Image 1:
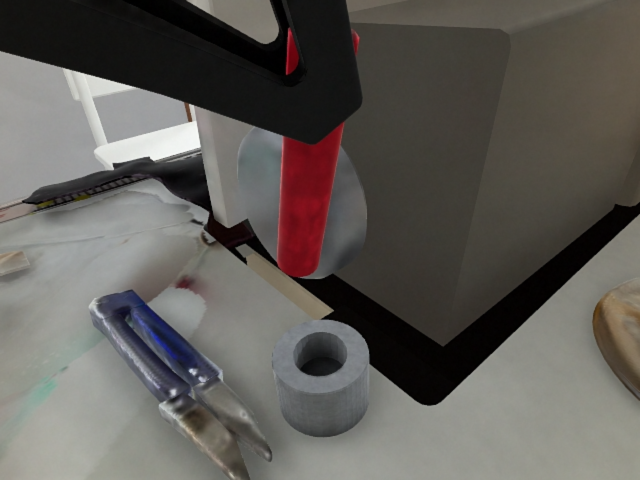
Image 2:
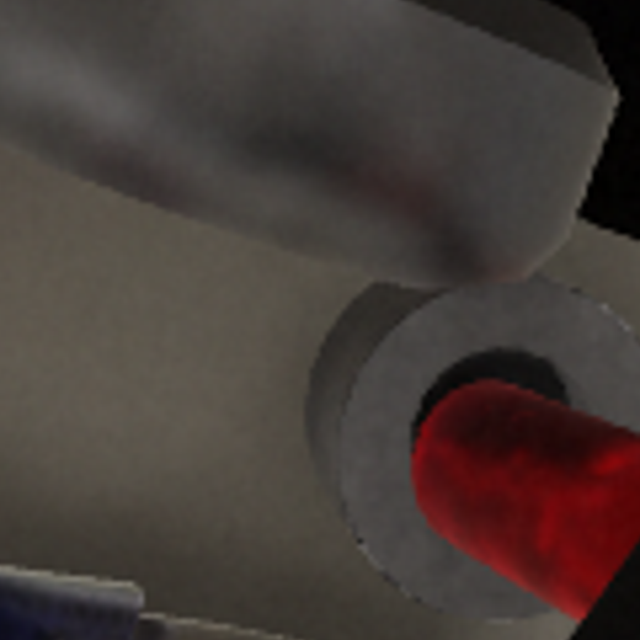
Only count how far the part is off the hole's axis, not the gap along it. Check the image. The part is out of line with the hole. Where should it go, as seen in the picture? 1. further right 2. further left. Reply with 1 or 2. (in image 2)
1

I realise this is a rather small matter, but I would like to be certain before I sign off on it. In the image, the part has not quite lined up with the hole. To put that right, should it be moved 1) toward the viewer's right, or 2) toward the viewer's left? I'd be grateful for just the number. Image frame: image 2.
1

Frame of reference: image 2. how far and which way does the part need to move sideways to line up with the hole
8.0 mm right

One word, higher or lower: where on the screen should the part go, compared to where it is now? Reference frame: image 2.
lower

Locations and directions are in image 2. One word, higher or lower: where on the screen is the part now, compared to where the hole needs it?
higher

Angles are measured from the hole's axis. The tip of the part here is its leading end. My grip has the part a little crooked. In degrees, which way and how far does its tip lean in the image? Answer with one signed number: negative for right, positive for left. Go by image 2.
11°
